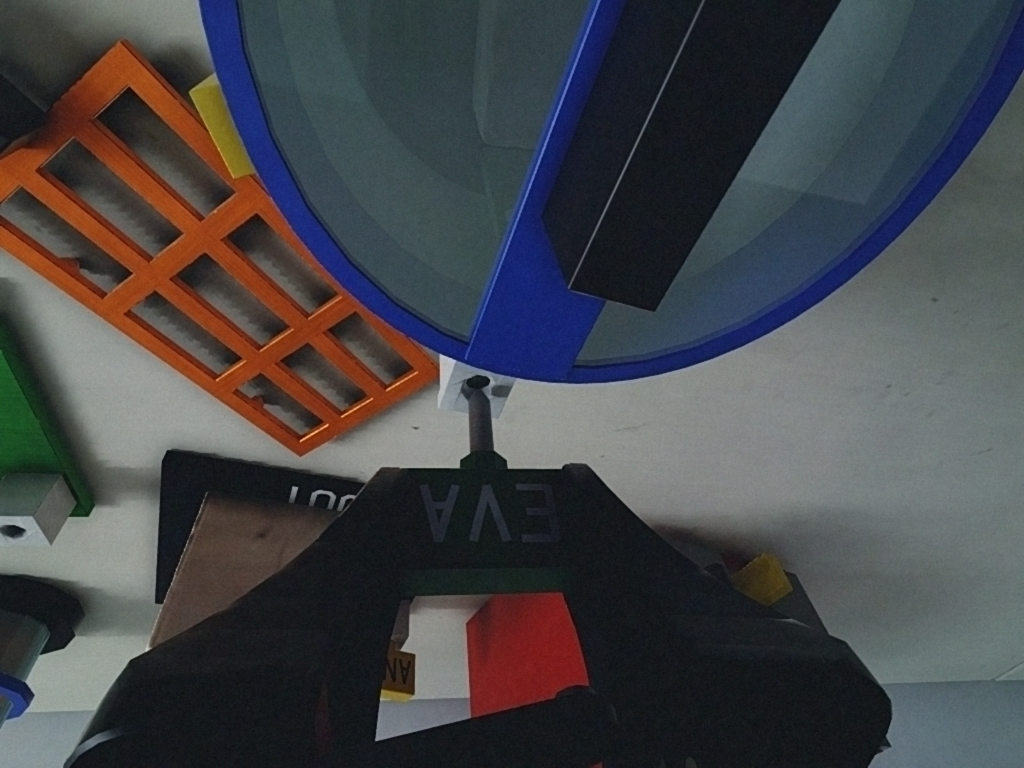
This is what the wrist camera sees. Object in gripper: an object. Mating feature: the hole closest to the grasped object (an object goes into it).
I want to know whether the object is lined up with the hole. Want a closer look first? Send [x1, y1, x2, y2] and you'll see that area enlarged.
[420, 350, 550, 480]
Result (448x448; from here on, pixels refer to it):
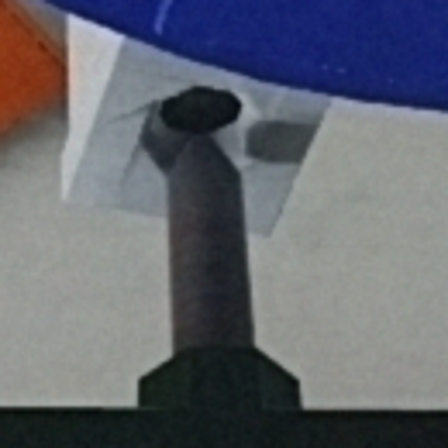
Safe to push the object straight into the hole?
Yes. It's lined up and straight, so slide it straight in.
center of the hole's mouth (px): (204,132)
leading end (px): (201,142)
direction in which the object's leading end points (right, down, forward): [-0.08, -0.64, 0.76]
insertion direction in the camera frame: [-0.11, -0.64, 0.76]
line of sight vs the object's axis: 41 degrees
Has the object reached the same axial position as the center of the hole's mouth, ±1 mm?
yes
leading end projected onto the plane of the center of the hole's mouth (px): (201,136)
